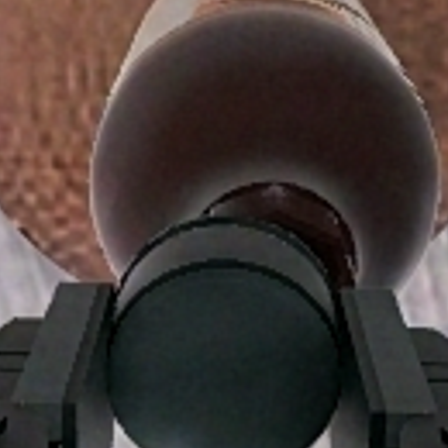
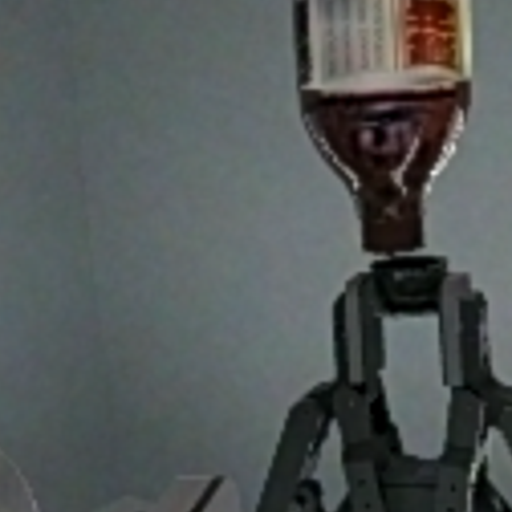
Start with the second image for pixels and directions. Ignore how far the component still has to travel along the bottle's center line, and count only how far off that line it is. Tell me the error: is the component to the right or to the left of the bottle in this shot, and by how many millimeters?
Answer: To the right, 5.3 millimeters
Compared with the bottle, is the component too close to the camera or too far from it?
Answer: Too close
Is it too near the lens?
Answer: Yes
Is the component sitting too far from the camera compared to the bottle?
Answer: No
